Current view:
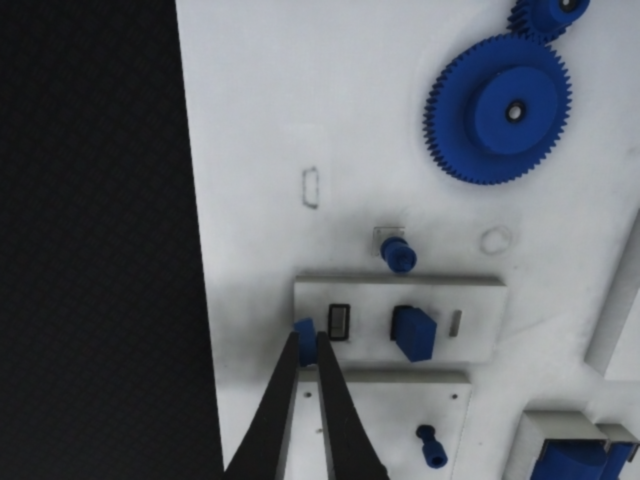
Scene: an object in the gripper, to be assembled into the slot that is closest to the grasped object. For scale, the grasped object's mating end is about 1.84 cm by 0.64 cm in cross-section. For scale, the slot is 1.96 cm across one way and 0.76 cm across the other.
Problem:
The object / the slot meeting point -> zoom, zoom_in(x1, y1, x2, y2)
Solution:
zoom_in(250, 290, 390, 430)
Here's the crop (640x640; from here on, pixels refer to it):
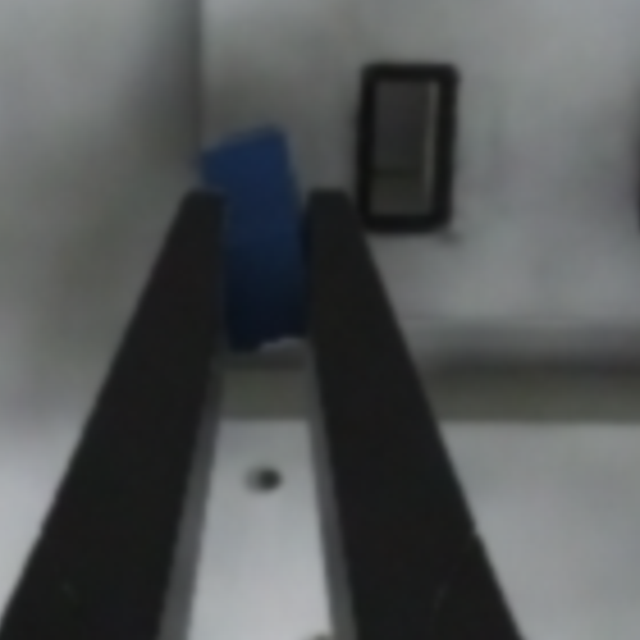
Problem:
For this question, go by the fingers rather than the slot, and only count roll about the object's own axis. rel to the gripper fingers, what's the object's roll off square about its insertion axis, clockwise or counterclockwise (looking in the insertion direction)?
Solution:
counterclockwise
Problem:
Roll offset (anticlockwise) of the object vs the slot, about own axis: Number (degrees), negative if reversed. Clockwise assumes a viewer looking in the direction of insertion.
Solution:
15
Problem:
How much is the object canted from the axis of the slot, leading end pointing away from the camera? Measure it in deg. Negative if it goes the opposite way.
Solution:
20
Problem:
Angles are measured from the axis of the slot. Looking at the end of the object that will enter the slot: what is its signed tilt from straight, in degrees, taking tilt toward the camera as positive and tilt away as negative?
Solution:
-20°
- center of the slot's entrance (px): (404, 150)
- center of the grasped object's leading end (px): (268, 209)
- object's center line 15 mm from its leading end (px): (266, 251)
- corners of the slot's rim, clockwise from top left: (376, 79), (439, 81), (431, 219), (370, 218)
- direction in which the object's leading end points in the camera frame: [-0.03, 0.04, 1.00]
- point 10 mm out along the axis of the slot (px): (410, 201)
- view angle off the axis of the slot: 34°
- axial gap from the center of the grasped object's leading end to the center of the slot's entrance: 9.9 mm
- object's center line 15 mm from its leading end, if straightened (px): (264, 298)
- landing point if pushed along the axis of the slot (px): (270, 159)
